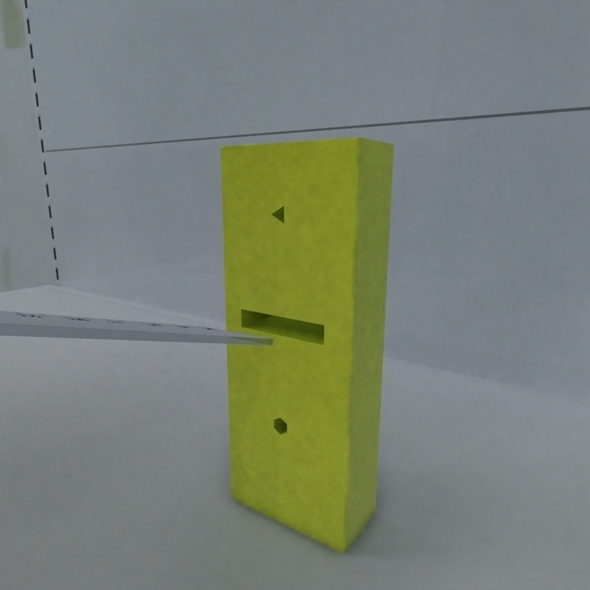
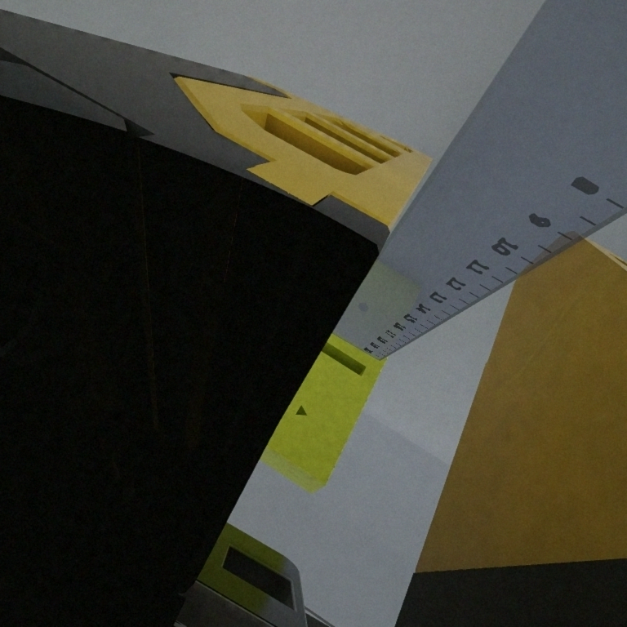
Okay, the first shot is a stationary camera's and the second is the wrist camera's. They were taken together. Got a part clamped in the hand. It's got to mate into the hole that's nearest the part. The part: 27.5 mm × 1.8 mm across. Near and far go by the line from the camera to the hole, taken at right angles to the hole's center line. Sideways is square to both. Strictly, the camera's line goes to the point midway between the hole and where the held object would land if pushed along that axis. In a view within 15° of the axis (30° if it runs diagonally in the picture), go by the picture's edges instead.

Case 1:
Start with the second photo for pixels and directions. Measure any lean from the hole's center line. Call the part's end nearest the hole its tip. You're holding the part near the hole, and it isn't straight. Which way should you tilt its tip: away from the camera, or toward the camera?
toward
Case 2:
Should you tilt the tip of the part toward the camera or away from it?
toward
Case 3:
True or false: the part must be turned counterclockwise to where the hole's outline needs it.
False
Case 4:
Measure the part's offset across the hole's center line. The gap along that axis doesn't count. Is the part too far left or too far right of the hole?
right
